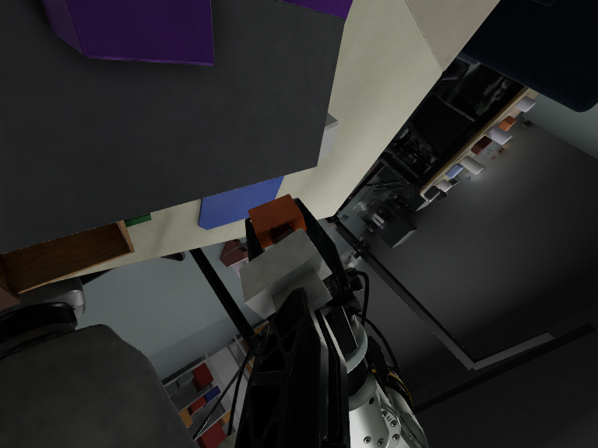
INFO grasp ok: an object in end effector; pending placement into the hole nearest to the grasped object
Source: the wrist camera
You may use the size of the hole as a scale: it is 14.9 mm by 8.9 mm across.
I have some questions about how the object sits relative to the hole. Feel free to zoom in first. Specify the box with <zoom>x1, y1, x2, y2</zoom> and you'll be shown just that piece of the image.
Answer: <zoom>240, 220, 350, 330</zoom>
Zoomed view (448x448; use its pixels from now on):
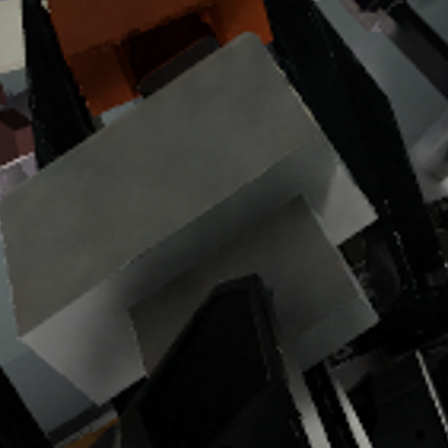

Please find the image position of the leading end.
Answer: [181, 66]

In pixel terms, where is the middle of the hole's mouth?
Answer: [173, 48]

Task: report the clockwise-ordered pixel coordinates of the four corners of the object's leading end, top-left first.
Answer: [138, 75], [203, 31], [224, 58], [159, 101]

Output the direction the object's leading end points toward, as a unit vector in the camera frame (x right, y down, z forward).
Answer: [-0.30, -0.47, 0.83]

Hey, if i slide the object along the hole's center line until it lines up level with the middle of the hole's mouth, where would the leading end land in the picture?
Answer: [177, 59]

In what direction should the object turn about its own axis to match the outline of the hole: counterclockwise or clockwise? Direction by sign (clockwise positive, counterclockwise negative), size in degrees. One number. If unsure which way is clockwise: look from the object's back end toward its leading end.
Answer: 14

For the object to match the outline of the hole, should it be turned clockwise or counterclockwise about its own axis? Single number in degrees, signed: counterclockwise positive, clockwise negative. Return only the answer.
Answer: -14

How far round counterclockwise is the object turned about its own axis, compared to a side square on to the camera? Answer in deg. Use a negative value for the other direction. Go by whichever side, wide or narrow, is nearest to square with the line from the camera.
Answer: 10

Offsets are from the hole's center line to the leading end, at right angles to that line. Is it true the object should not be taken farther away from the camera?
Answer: Yes

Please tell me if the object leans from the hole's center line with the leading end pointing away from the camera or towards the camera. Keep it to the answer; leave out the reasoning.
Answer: away

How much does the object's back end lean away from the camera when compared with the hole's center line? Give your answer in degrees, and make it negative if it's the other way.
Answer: -7

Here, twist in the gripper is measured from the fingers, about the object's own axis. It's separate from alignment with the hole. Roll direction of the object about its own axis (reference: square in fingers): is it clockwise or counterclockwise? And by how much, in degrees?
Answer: 1° clockwise
